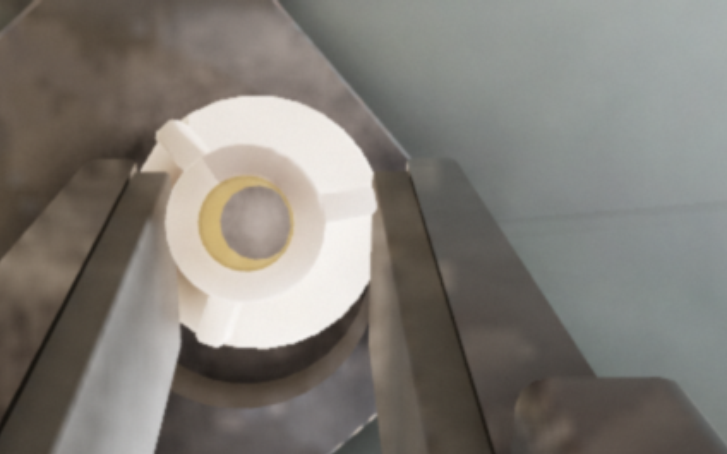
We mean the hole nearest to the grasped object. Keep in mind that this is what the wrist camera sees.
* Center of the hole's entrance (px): (240, 274)
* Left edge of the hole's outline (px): (101, 274)
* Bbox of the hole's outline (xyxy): [103, 136, 377, 408]
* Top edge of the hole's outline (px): (239, 135)
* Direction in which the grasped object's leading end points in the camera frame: [0.00, -0.06, 1.00]
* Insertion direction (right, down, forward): [-0.02, -0.12, 0.99]
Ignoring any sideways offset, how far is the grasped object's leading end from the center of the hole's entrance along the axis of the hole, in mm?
Hard to tell when looking along the axis: about 0 to 10 mm. A side view would settle it.
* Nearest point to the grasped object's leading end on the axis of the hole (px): (238, 279)
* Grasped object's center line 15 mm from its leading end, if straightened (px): (251, 235)
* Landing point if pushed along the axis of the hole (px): (259, 220)
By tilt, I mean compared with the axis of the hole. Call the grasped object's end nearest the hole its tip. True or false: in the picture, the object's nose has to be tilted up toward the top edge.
True
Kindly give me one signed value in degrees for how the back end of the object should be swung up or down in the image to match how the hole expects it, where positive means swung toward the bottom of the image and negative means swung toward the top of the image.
+4°
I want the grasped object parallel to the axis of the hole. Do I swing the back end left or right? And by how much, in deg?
Right, 1°
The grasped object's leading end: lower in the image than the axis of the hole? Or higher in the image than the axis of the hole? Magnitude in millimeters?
Higher, 5.5 mm
